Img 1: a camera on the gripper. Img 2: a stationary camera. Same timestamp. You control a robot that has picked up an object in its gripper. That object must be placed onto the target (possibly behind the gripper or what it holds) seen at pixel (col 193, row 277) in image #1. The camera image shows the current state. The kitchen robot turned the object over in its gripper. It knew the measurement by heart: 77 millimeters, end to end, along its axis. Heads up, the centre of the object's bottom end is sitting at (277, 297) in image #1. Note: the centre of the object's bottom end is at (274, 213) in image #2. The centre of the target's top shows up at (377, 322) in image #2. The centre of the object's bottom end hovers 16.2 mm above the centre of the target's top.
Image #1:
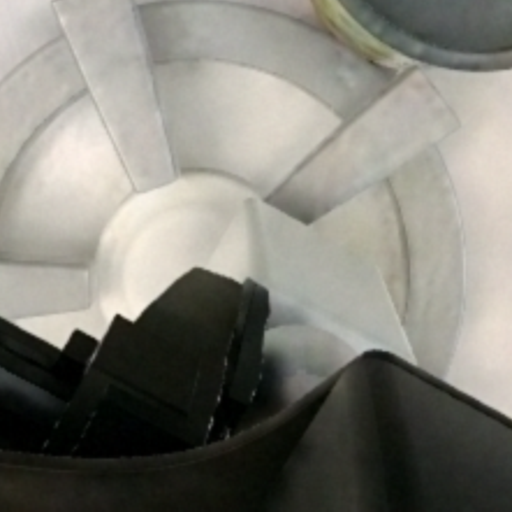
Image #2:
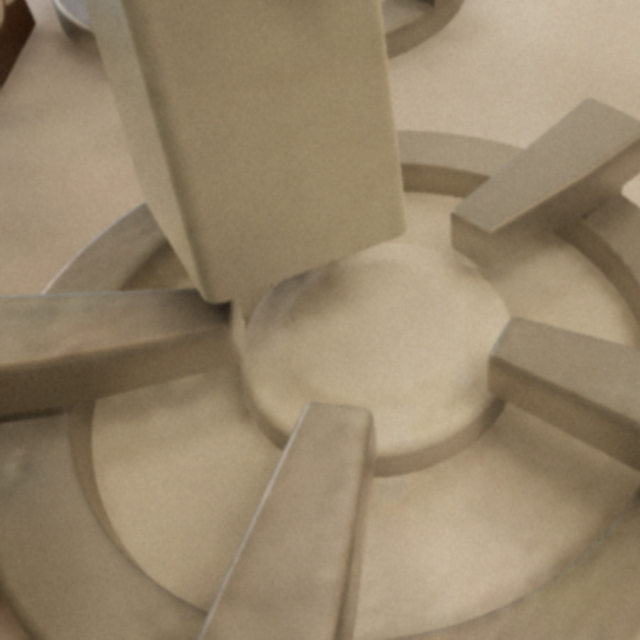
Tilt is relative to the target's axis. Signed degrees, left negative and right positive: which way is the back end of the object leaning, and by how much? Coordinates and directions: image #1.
+2°
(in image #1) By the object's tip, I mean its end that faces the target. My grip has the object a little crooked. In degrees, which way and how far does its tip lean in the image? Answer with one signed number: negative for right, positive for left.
2°
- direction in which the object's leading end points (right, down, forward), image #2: [-0.03, 0.72, 0.69]
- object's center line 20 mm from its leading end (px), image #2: (250, 102)
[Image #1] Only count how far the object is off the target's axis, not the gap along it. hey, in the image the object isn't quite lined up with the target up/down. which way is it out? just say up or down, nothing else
down
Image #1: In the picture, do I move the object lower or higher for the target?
Move it higher in the picture.
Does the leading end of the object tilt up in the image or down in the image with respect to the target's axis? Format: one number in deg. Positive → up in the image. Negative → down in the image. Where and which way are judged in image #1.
4
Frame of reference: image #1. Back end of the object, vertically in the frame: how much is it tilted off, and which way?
4°, down
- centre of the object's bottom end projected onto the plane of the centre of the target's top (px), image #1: (275, 281)
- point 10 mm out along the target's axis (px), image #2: (372, 282)
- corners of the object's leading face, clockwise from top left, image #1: (247, 192), (382, 266), (306, 400), (171, 328)
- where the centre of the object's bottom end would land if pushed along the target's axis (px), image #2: (291, 281)
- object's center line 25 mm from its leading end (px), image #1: (284, 337)
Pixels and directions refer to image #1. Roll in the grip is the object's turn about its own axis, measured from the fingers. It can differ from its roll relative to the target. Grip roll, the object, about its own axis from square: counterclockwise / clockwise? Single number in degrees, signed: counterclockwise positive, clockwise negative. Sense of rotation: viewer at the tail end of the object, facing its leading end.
0
